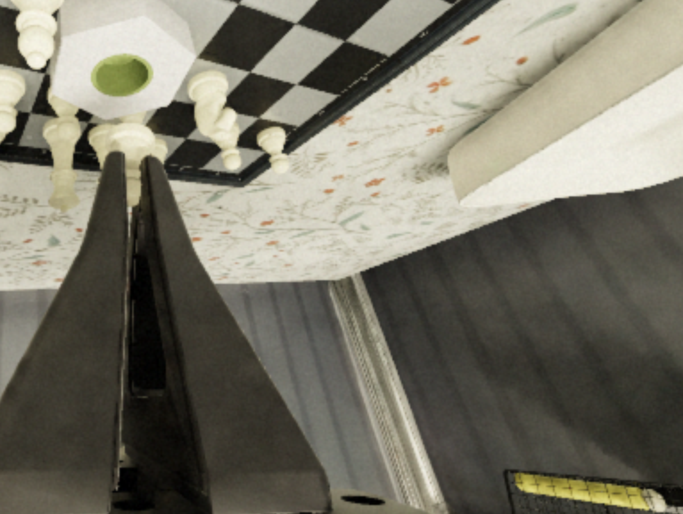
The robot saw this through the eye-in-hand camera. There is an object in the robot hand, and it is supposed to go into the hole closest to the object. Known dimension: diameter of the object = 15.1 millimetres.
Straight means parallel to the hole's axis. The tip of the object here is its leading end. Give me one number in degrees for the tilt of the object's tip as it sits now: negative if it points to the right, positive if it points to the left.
-6°

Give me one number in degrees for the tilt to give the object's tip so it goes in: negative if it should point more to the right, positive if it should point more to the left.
+6°

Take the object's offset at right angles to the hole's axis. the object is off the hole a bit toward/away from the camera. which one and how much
toward, 4.2 mm

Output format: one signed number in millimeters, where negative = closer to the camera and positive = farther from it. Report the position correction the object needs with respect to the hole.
4.2

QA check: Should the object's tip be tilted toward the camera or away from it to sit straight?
The tip should be tilted 8° toward the camera.

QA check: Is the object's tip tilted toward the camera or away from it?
The tip is tilted 8° away from the camera.

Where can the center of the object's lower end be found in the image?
(130, 138)

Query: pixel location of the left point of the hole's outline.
(95, 79)

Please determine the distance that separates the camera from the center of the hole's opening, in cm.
14.9 cm

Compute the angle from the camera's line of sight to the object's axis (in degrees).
49°

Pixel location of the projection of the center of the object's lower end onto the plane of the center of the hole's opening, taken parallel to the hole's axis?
(121, 68)
